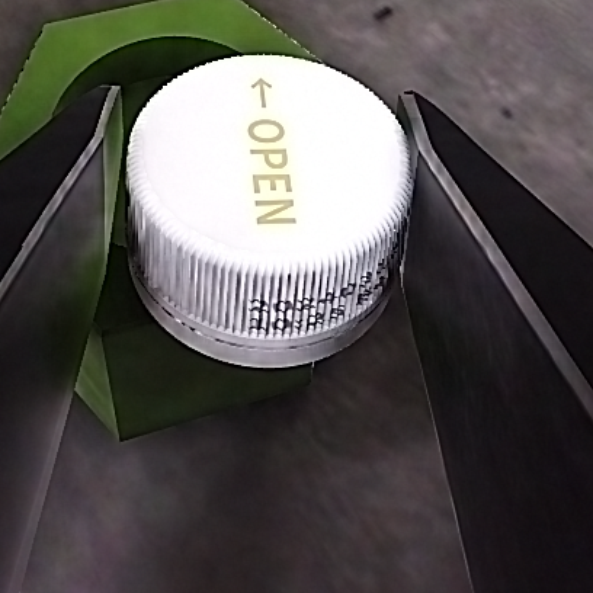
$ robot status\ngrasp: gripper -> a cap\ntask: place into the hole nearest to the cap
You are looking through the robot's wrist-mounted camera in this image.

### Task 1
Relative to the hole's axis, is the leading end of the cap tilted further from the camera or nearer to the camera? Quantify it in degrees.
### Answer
11 degrees nearer

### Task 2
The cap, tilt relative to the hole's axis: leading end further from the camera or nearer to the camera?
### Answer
Nearer

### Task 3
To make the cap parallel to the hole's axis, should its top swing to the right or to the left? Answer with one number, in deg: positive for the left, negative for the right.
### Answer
3

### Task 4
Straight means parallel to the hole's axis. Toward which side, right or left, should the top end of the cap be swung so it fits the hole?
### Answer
left

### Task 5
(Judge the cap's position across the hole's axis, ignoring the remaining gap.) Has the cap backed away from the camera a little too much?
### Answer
No

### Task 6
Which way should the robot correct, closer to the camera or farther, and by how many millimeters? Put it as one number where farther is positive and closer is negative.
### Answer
+18 mm
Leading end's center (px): (262, 243)
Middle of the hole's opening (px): (170, 134)
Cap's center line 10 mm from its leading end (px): (268, 180)
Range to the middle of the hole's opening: 13.9 cm
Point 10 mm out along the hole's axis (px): (167, 88)
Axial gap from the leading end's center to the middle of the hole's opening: 6 mm
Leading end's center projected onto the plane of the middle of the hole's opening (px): (261, 268)
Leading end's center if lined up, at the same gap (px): (168, 108)
